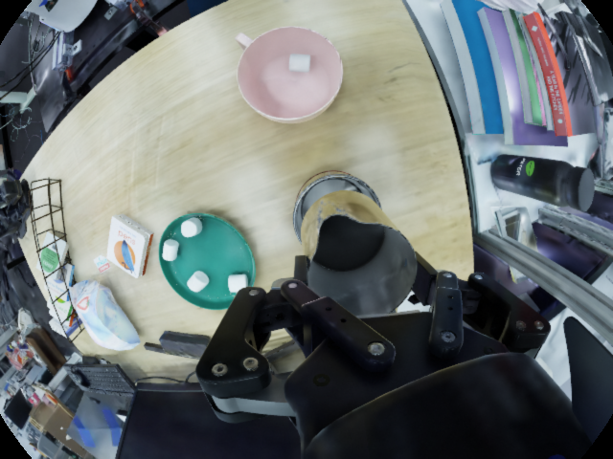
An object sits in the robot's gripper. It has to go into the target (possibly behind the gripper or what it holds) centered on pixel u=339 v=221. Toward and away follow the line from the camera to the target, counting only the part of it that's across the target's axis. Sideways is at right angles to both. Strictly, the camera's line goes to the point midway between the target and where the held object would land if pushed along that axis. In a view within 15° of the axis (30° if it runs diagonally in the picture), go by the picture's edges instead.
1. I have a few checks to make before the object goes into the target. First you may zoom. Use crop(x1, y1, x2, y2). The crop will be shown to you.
crop(220, 80, 440, 300)
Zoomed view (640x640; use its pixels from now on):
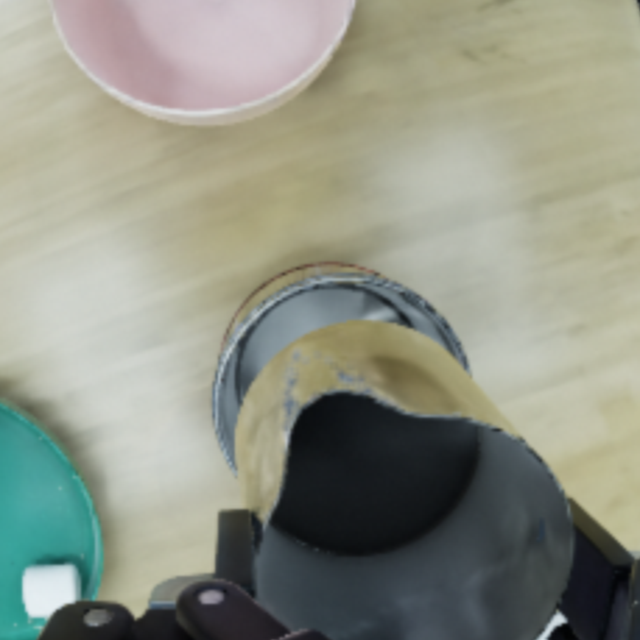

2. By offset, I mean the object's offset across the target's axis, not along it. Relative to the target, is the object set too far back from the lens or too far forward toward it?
Too far forward toward the lens, 12.2 mm.

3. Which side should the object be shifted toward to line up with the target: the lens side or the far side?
the far side

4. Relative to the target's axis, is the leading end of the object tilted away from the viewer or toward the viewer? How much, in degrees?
0°
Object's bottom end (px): (361, 445)
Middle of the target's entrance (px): (346, 409)
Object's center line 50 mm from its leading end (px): (390, 508)
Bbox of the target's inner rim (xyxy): [218, 281, 470, 526]
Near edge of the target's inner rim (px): (291, 294)
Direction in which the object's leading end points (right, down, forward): [0.00, -0.30, 0.95]

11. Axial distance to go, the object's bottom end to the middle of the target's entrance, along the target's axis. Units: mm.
Hard to tell at this size: about 56 to 88 mm. A closer look would settle it.
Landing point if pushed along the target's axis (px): (333, 385)
